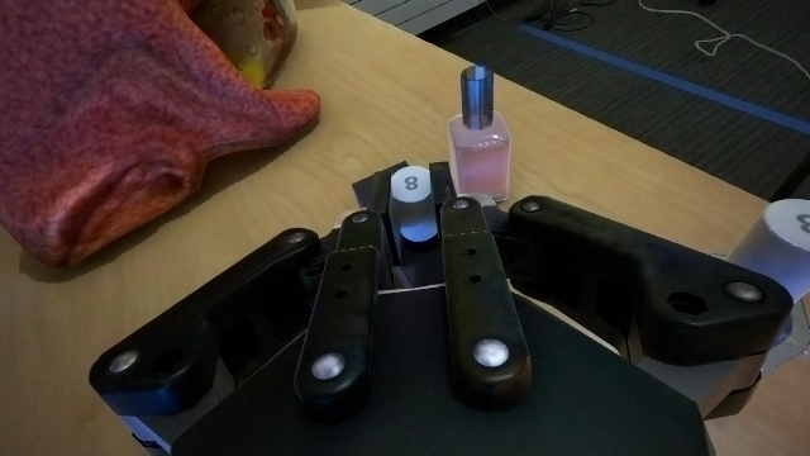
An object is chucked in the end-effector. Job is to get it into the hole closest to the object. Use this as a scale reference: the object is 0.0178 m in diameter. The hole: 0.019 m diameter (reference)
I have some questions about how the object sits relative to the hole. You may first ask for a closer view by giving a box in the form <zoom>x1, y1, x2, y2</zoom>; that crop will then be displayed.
<zoom>360, 170, 510, 320</zoom>
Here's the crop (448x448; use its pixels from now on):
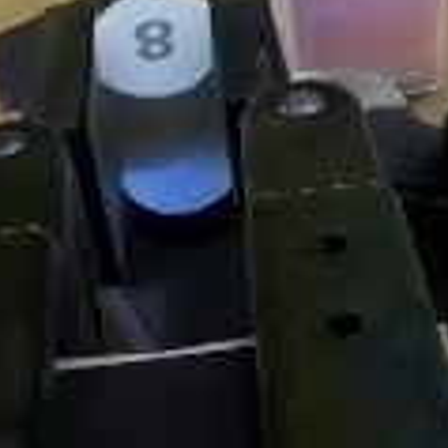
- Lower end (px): (178, 159)
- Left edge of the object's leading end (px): (117, 172)
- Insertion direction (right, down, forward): [0.16, 0.64, 0.75]
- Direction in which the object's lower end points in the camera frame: [0.14, 0.52, 0.84]
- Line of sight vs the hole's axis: 40 degrees
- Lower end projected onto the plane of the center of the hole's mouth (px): (182, 175)

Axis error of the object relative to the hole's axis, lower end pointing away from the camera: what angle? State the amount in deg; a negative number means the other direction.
9

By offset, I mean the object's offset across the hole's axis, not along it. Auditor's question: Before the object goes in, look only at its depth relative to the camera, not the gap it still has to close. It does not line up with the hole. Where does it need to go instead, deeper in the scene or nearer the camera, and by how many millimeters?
Nearer the camera, 3.4 mm

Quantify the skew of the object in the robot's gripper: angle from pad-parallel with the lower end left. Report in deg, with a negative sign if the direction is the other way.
0
